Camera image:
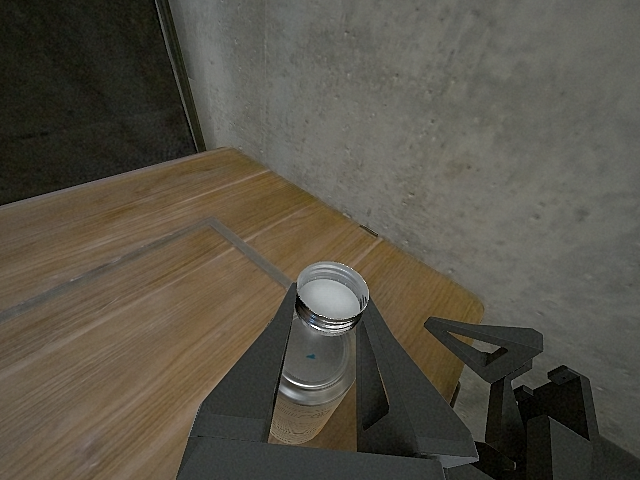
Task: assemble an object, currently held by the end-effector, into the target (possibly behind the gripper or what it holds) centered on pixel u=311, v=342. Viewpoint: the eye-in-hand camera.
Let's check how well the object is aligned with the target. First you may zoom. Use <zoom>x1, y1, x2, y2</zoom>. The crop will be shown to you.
<zoom>190, 240, 370, 420</zoom>
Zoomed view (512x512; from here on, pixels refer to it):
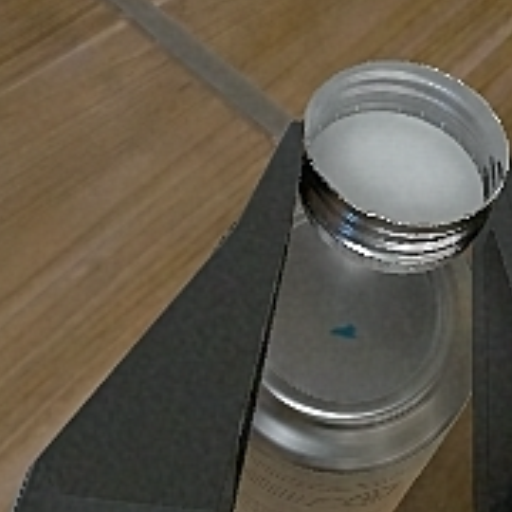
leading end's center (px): (390,189)
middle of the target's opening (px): (346,291)
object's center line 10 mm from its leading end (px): (400,157)
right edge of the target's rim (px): (444,322)
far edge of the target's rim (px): (371,205)
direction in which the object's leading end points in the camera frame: [-0.16, 0.77, 0.62]
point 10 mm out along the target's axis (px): (352,270)
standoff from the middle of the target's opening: 31 mm
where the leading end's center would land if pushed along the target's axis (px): (368,263)
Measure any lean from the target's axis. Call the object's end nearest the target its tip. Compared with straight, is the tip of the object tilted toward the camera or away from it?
The tip is tilted 5° toward the camera.
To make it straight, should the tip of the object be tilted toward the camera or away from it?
The tip should be tilted 5° away from the camera.
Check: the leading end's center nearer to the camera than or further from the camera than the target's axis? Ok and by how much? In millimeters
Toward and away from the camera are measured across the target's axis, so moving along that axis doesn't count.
8 mm further
